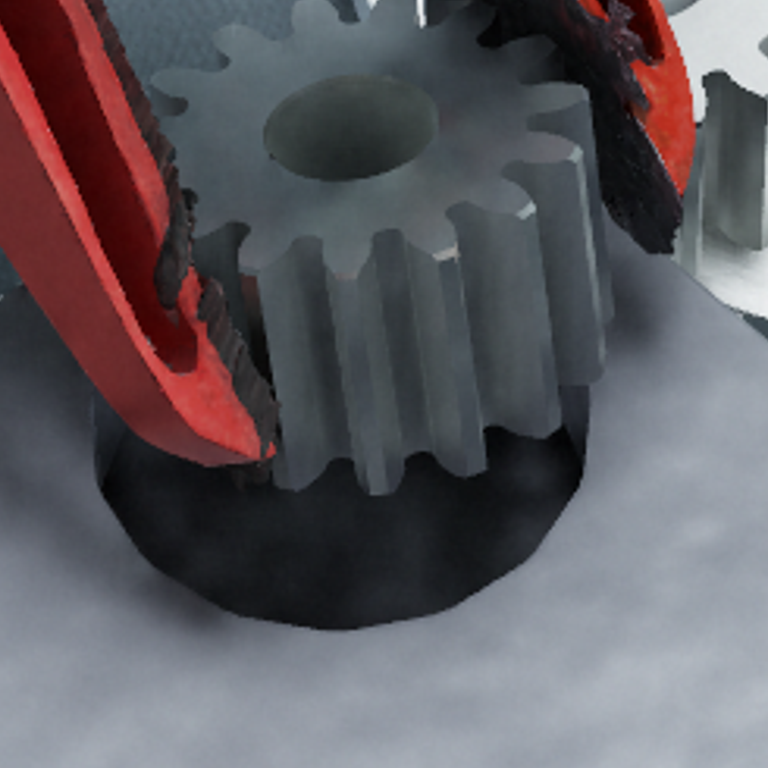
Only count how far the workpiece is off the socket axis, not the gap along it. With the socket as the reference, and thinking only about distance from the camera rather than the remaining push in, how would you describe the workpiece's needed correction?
Closer to the camera

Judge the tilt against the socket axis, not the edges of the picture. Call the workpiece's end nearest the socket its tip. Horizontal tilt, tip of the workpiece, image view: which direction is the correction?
Left

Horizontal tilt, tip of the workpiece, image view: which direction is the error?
Right

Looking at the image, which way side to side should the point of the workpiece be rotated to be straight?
Left

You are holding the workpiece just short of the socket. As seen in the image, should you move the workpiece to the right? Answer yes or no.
No

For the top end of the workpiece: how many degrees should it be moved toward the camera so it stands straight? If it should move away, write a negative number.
+16°

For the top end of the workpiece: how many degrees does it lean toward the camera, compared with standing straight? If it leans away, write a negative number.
-16°

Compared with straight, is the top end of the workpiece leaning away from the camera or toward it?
Away
